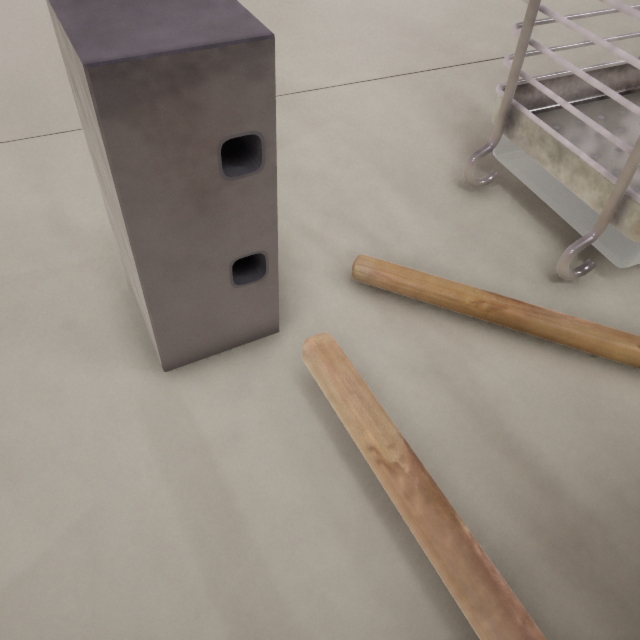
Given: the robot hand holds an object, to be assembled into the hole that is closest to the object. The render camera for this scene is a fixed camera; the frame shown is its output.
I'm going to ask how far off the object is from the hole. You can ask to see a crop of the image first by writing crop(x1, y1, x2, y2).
crop(140, 160, 460, 480)
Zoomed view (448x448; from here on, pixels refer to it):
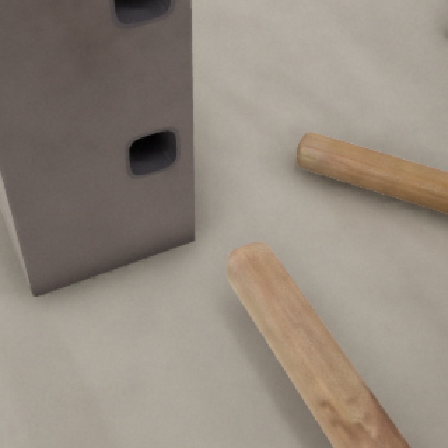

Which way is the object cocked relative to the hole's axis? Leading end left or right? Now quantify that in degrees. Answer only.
0 degrees
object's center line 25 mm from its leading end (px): (327, 381)

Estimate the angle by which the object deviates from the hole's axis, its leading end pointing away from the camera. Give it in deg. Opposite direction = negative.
-1

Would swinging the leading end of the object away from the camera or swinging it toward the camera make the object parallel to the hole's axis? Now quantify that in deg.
away, 1 degree
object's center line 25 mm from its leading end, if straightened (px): (325, 380)
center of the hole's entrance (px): (153, 153)

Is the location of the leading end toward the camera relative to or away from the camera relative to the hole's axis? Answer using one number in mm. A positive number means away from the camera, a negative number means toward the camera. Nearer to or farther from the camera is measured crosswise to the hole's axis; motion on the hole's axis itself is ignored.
-3.2

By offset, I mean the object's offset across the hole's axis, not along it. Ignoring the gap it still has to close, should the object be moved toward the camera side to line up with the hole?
No
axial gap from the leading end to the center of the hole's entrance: 32.0 mm
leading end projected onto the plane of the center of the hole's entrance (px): (162, 132)
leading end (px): (243, 255)
